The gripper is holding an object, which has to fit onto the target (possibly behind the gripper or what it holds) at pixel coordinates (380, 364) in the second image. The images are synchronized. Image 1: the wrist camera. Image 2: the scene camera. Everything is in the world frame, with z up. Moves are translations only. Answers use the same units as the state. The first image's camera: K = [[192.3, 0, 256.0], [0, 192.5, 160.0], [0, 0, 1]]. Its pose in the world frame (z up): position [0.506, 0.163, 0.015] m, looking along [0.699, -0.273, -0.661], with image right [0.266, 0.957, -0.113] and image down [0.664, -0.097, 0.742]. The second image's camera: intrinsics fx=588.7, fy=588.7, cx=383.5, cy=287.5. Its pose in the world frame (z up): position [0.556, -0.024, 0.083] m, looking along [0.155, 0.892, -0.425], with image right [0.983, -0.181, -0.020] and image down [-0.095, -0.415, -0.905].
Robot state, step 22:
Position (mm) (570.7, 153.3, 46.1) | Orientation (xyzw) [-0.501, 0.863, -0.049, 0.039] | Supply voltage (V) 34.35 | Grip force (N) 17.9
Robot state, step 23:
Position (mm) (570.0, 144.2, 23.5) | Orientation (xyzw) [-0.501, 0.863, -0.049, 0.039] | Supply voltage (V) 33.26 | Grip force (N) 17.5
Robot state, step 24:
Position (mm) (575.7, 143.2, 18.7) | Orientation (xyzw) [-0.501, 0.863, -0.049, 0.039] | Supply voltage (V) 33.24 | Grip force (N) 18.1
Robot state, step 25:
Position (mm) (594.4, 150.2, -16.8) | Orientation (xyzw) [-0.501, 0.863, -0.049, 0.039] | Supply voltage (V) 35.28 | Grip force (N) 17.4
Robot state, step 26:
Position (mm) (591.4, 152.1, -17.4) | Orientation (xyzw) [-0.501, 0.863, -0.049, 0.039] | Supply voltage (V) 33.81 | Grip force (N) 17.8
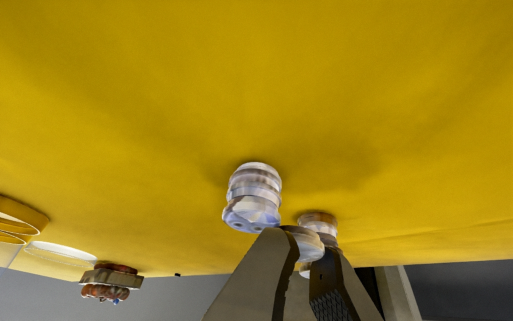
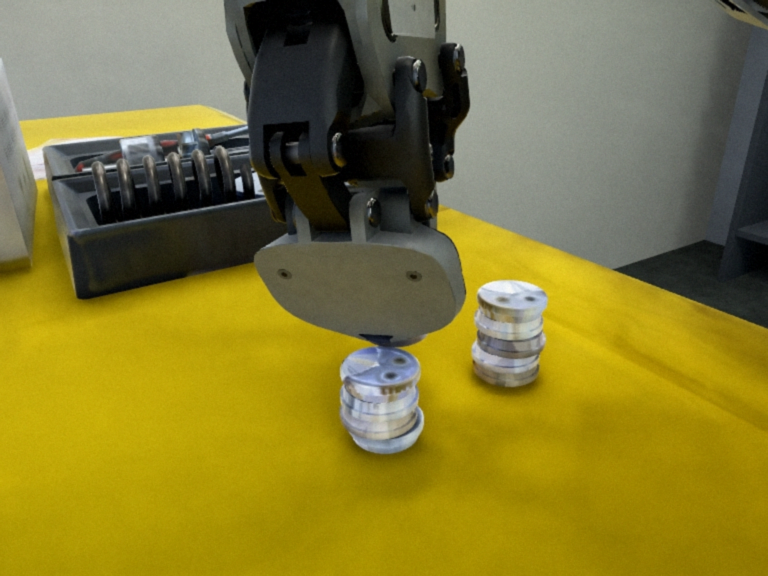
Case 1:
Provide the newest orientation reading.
[-0.501, 0.863, -0.049, 0.039]
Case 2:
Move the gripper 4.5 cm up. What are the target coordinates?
(591.4, 152.1, 27.6)
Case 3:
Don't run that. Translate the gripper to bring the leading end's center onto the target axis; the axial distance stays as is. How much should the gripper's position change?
(-8.5, -16.6, 0.0)
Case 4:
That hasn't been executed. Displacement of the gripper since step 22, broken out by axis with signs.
(20.7, -1.2, -63.5)
